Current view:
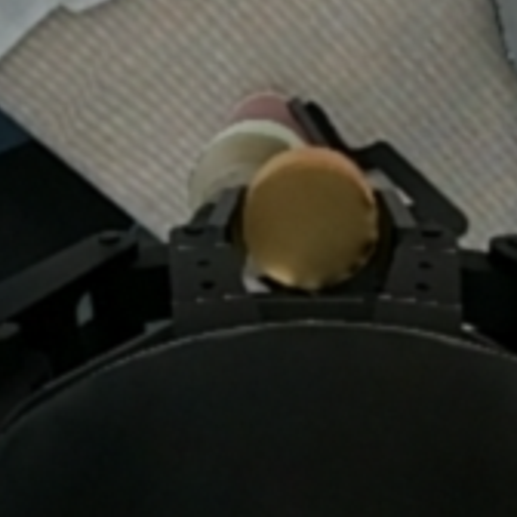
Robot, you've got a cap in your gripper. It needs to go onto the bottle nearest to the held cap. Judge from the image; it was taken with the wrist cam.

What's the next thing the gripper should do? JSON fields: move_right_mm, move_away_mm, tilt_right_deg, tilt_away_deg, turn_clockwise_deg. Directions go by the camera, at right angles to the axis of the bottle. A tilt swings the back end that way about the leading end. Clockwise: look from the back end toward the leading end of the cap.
{"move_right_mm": -20.3, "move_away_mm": 14.6, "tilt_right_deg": 0, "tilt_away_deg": 1, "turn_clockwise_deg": 0}
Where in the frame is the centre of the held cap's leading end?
(309, 208)
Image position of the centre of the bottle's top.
(244, 233)
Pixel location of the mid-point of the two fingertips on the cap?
(310, 224)
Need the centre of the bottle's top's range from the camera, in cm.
18.7 cm
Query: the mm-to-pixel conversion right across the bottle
2.9
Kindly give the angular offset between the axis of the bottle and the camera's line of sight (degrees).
23°
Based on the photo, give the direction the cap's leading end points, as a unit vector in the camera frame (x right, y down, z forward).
[0.02, -0.31, 0.95]
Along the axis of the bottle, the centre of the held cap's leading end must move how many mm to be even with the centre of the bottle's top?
Hard to tell from this far: probably 0 to 17 mm. A closer look would settle it.
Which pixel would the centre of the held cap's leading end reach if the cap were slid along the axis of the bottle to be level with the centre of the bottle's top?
(309, 201)
